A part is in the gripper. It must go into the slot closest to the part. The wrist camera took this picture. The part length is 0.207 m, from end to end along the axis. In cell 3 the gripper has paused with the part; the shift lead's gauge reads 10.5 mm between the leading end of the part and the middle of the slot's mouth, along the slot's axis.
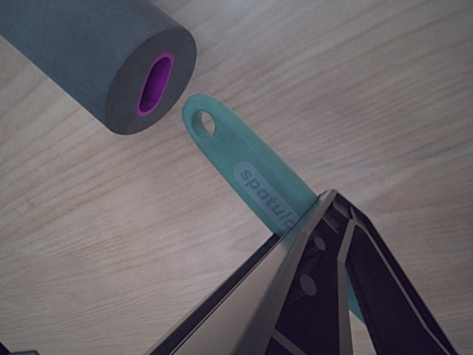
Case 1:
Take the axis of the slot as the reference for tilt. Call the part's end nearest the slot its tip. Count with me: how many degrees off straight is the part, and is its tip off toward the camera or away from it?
4.9 degrees, toward the camera.
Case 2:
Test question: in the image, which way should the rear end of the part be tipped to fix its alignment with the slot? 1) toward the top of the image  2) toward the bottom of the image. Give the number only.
1
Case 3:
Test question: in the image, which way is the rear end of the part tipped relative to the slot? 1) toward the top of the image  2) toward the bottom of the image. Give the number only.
2
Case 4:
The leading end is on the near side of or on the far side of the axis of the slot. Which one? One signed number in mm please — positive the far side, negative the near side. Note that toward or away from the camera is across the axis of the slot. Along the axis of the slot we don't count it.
-0.4
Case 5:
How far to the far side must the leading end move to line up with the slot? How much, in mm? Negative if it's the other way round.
0.4
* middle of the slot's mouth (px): (154,86)
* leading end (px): (187,100)
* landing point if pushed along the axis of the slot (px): (160,78)
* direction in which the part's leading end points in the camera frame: [-0.68, -0.73, 0.06]
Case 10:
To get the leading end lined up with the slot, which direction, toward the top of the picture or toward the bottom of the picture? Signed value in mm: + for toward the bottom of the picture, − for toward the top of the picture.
2.6
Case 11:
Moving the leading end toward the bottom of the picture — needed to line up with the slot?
yes
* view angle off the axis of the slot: 60.7°
